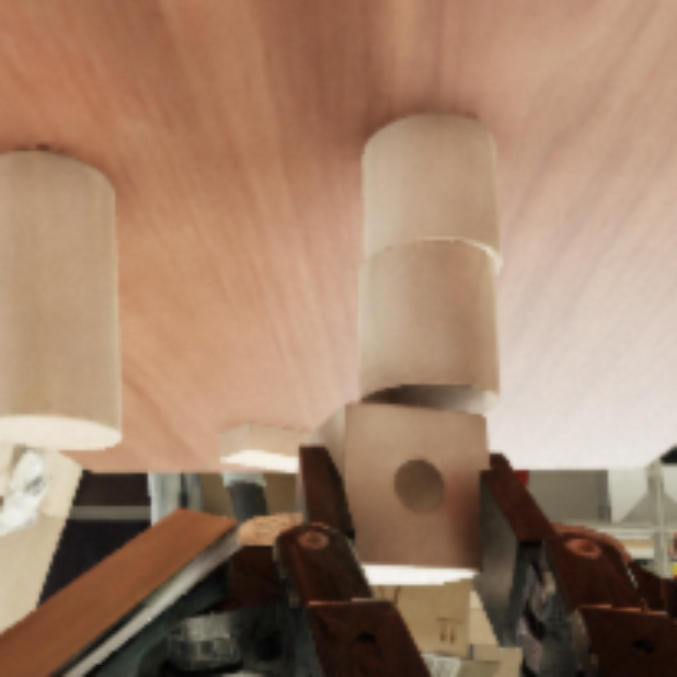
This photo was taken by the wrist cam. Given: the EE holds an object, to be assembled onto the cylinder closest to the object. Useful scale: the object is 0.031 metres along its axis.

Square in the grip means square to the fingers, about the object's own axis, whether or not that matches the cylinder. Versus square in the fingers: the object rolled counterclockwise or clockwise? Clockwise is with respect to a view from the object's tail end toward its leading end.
clockwise
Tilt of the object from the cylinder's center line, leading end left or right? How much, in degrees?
0°
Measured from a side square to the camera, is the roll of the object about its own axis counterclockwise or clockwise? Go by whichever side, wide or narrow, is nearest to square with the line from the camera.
clockwise
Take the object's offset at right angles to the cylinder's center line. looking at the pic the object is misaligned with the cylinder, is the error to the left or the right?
to the left
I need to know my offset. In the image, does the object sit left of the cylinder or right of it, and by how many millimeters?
Left of it, 7.8 mm
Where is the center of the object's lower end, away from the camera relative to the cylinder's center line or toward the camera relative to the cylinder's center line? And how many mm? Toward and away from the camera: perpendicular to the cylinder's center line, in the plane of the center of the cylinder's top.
Unclear from this view: probably between 4.0 mm toward and 7.0 mm away. A closer look or another angle would help.
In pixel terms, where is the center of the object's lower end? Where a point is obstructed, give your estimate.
(390, 426)
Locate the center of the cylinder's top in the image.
(428, 405)
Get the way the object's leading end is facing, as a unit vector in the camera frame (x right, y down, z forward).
[0.03, -0.96, 0.28]
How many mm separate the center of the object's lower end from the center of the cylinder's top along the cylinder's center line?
4.1 mm
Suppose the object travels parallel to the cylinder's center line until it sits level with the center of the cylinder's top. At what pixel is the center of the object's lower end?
(389, 407)
